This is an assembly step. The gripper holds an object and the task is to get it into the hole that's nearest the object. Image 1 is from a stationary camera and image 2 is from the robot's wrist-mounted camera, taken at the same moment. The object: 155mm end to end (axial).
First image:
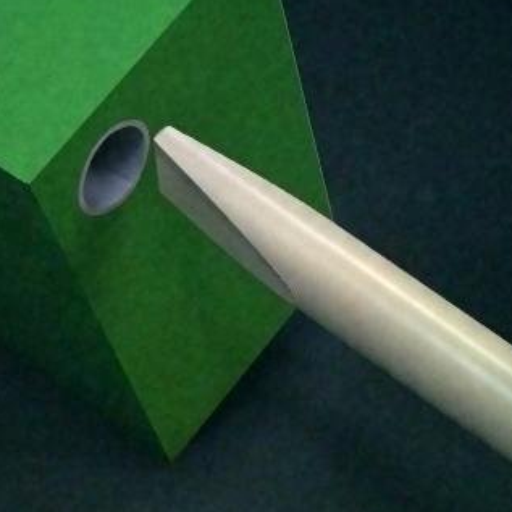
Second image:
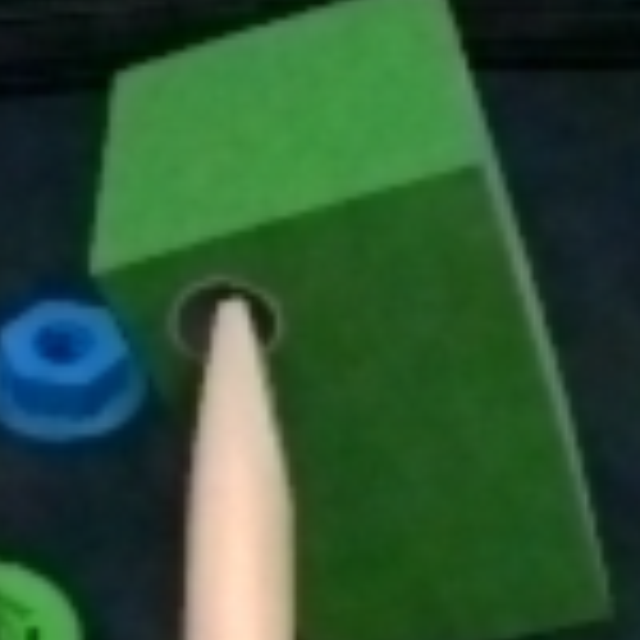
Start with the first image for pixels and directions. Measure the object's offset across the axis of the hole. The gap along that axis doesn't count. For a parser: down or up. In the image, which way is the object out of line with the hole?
up

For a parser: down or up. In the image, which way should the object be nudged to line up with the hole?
down

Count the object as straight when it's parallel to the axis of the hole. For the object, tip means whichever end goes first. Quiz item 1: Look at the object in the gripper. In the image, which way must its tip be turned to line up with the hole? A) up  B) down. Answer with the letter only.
B

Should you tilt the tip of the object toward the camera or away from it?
away

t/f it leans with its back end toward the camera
false

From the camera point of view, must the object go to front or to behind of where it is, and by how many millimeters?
To behind, 2 mm

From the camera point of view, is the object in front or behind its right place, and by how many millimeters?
In front, 2 mm
